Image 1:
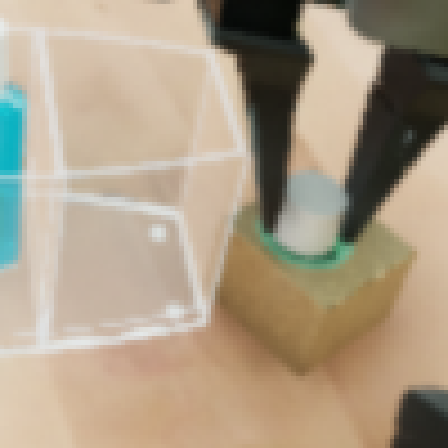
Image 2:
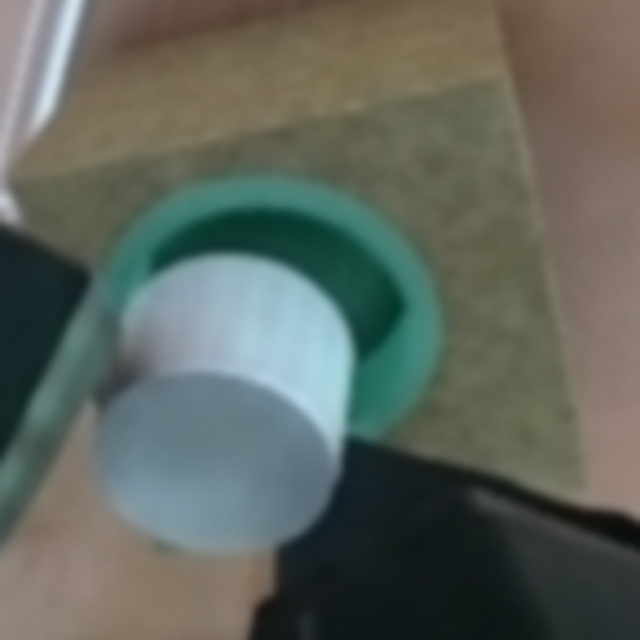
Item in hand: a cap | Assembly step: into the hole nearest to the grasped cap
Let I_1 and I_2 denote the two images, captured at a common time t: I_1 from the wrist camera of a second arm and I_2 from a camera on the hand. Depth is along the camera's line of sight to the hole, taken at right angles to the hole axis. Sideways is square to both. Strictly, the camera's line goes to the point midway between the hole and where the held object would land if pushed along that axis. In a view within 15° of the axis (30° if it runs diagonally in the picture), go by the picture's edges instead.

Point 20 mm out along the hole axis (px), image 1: [320, 188]
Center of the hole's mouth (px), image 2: [267, 330]
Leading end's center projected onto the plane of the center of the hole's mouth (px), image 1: [301, 236]
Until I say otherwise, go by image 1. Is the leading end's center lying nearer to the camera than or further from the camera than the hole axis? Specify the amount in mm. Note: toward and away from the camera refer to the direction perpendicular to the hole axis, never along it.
2.9 mm nearer
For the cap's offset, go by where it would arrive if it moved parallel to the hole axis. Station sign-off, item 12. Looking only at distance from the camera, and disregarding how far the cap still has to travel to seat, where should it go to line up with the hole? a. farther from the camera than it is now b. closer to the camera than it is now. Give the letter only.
a
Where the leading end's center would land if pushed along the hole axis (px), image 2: [238, 339]
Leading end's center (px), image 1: [302, 231]
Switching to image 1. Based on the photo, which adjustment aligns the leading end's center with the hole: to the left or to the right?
Right
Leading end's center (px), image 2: [235, 351]
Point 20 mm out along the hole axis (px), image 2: [240, 453]
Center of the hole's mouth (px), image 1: [306, 232]
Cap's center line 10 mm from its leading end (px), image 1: [310, 210]
